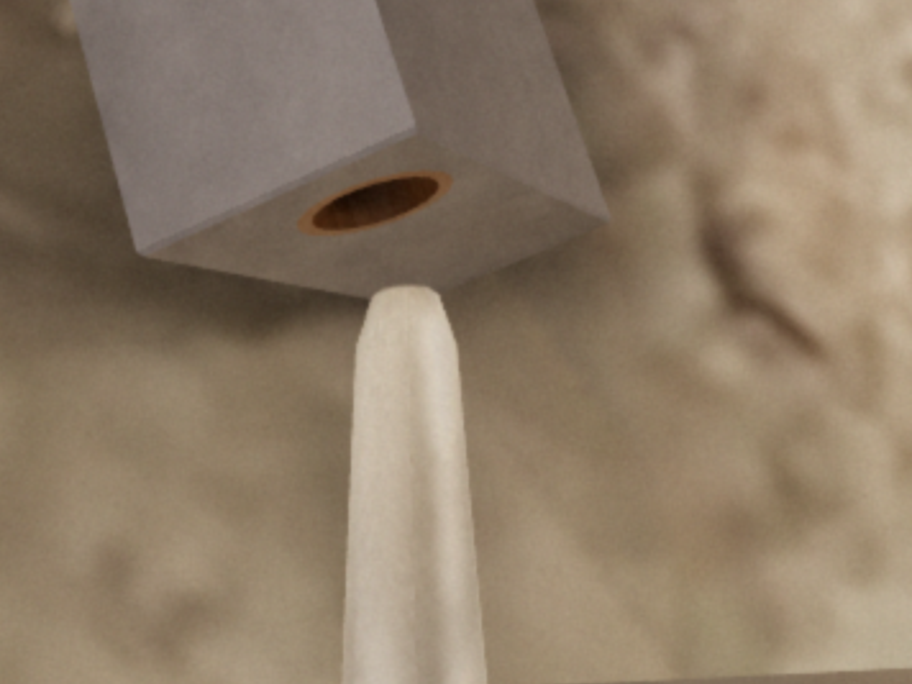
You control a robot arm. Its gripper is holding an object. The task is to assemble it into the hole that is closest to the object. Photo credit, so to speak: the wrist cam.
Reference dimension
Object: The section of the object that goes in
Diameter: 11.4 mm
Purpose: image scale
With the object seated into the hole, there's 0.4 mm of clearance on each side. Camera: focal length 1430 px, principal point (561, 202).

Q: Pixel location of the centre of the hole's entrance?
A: (376, 204)
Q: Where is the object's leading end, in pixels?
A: (405, 290)
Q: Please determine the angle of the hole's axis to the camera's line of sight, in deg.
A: 73°
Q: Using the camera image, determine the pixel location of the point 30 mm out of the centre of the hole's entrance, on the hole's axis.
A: (473, 517)
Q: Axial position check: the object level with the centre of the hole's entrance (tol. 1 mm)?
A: no
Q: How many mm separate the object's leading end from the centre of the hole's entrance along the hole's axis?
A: 7.9 mm
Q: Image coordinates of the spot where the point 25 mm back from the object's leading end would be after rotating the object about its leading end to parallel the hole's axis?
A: (486, 550)
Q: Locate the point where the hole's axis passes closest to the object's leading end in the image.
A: (400, 282)
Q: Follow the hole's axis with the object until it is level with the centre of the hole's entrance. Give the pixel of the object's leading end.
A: (381, 214)
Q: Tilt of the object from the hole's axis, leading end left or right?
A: right
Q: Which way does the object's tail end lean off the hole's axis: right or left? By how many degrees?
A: left, 16°
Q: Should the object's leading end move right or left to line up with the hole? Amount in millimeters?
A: left, 0.2 mm
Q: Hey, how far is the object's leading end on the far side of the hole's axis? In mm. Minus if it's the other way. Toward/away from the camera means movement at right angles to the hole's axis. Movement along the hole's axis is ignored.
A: 3.6
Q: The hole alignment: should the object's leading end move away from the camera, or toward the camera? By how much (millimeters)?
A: toward, 3.6 mm
